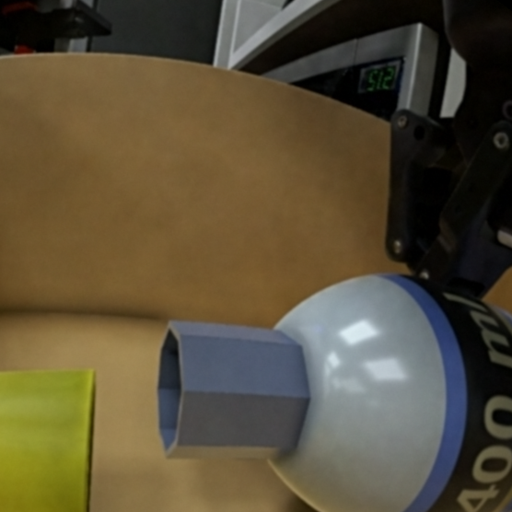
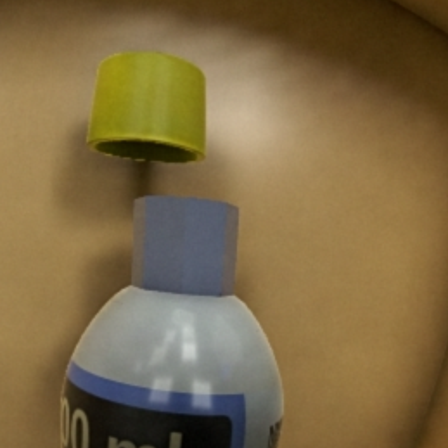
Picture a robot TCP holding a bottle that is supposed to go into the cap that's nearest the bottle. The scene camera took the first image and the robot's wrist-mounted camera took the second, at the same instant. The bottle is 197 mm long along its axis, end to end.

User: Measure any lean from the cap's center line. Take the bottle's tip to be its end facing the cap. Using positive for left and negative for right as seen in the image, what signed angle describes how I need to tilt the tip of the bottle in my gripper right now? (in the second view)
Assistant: -3.5°

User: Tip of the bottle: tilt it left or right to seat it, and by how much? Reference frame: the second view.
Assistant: Right by 3.5°

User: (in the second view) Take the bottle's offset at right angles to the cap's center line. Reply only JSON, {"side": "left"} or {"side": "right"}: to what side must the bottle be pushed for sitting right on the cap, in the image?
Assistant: {"side": "left"}

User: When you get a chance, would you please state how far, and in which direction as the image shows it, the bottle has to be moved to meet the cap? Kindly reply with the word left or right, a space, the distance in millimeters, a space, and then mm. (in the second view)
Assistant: left 12.4 mm

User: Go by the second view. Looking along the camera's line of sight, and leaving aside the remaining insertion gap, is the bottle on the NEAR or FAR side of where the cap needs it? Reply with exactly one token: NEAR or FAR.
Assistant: NEAR

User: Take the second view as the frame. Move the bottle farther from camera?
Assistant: Yes

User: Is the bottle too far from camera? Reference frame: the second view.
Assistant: No
